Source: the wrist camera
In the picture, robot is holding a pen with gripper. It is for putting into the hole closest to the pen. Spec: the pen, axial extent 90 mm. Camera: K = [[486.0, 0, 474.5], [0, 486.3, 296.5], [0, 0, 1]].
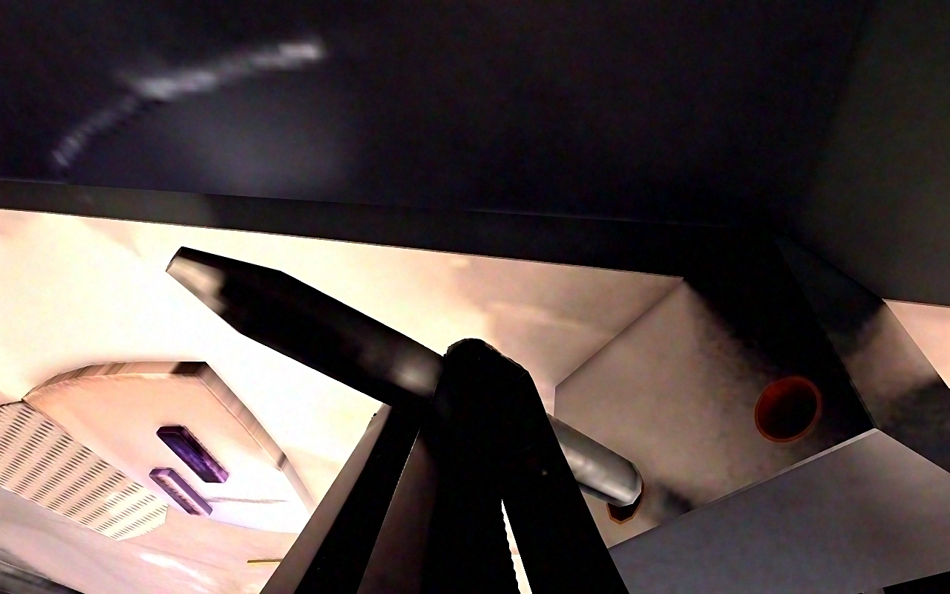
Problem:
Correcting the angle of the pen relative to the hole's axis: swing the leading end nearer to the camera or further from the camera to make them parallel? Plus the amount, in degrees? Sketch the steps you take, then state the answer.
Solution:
If it were straight, the pen would be seen about 55° from end-on
It's seen about 30° from end-on
Its rear end leans 55 - 30 = 25° nearer to the camera, so its leading end points further from the camera
=> 25° nearer
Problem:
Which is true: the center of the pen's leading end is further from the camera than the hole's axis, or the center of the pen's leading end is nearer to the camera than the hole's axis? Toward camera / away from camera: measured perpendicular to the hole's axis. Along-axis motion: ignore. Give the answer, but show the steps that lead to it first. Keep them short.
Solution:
Leading end at (620, 482), hole at (624, 495)
Gap along the axis ≈ 4.1 mm
Pushed straight in, it lands at (636, 490)
Its miss has a component of 9.1 px nearer to the camera
Scale that way ≈ 3.09 px/mm
Offset = 9.1 / 3.09 = 2.9 mm
=> Nearer
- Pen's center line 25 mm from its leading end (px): (552, 448)
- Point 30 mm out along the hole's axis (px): (506, 436)
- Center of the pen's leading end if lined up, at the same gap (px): (609, 487)
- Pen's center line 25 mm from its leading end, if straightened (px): (519, 432)
